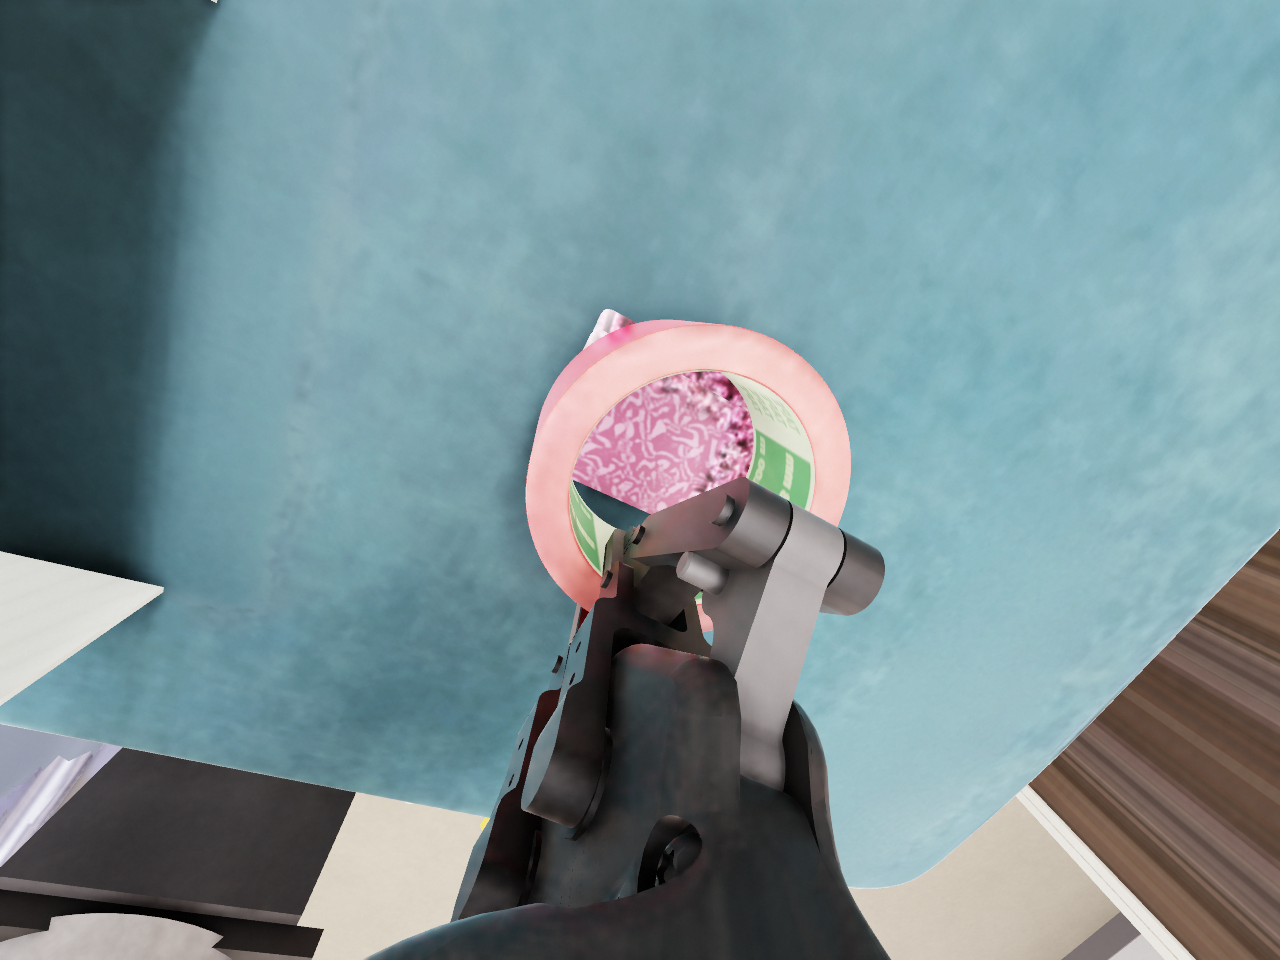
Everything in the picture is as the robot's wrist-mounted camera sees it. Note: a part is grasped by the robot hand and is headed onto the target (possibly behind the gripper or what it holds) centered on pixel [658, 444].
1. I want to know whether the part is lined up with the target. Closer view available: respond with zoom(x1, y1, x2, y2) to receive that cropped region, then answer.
zoom(450, 230, 860, 640)
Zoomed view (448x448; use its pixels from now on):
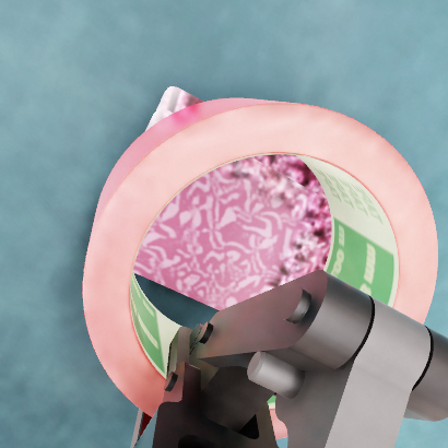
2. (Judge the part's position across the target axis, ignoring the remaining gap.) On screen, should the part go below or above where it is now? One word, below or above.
above
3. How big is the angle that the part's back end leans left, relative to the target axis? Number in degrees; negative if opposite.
-0.8
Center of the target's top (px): (227, 234)
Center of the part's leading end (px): (233, 242)
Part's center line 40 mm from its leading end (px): (261, 283)
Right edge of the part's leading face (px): (361, 236)
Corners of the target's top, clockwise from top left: (157, 102), (361, 217), (283, 340), (85, 252)
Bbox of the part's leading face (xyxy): [93, 98, 362, 362]
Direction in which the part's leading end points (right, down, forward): [-0.16, -0.35, 0.92]
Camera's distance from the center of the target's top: 18.3 cm
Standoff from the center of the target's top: 3.2 mm
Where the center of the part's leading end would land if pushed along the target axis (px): (231, 240)
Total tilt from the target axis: 0.8 deg
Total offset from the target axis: 2.8 mm
